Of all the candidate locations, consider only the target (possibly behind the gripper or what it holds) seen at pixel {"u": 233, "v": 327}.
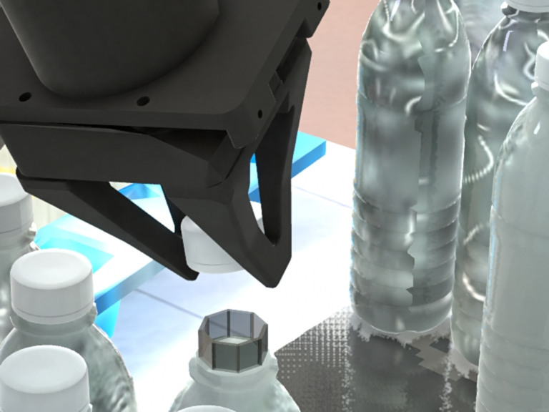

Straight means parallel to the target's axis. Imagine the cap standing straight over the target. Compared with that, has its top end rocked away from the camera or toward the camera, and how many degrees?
Away from the camera, 9 degrees.
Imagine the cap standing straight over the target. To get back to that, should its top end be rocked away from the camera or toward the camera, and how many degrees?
Toward the camera, 9 degrees.
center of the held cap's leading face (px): [230, 256]
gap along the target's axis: 27.7 mm
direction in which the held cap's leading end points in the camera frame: [0.16, 0.93, 0.34]
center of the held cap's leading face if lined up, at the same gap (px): [233, 254]
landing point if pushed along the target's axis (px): [230, 329]
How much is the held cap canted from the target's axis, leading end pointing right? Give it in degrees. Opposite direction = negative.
9
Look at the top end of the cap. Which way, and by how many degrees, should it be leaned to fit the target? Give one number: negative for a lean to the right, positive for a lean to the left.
-9°
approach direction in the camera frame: [-0.01, 0.88, 0.48]
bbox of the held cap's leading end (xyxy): [187, 239, 274, 274]
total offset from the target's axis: 1.7 mm
